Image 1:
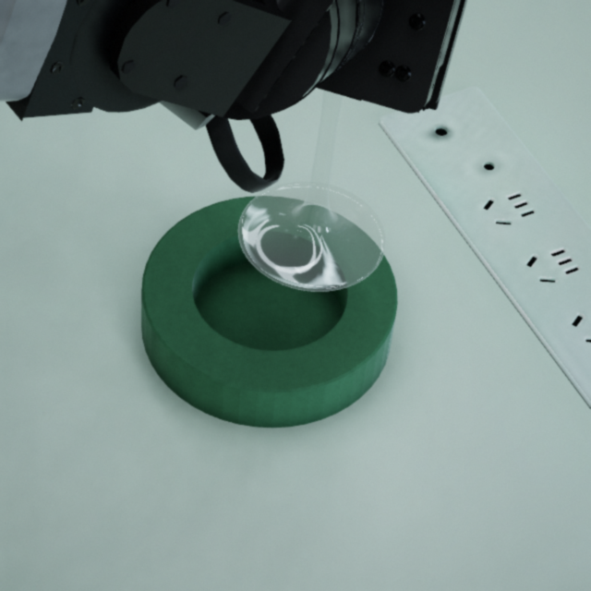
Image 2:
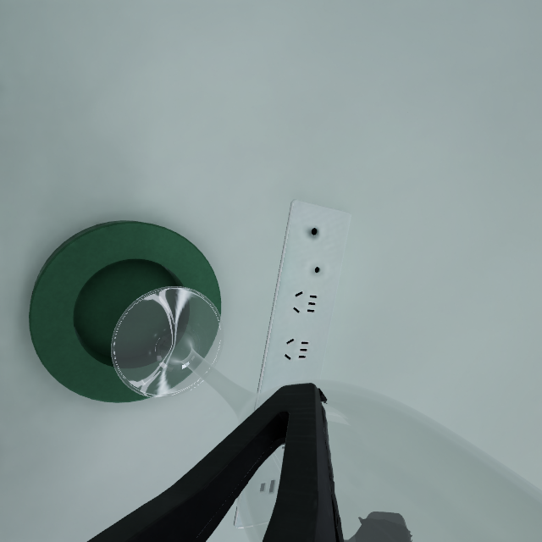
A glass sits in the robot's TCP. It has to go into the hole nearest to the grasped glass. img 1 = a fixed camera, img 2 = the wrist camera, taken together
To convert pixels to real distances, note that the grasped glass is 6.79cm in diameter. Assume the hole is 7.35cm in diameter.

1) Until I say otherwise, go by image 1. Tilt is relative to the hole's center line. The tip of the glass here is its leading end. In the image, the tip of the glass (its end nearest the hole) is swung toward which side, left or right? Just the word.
left
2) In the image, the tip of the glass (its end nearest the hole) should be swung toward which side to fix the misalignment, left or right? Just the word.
right
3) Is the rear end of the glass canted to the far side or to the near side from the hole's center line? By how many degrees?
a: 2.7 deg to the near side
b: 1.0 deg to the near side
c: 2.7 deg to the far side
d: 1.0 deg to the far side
c
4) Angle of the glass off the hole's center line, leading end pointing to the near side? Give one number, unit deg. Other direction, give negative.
+2.7
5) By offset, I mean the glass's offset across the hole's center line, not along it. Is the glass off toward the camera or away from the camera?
away from the camera
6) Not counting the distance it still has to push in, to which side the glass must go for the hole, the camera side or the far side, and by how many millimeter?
To the camera side, 2 mm.
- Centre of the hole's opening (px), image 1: (270, 289)
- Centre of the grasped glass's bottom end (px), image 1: (311, 237)
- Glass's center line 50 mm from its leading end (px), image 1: (324, 158)
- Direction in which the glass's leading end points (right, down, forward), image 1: [-0.10, 0.67, 0.73]
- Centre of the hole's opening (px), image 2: (135, 314)
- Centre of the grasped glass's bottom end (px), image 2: (170, 342)
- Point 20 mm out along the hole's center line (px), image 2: (140, 321)
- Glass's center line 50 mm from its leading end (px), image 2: (201, 368)
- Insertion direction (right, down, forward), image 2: [-0.46, -0.14, 0.88]
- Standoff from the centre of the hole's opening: 37 mm
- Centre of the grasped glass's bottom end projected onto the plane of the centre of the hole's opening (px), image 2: (156, 326)
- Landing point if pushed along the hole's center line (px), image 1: (305, 289)
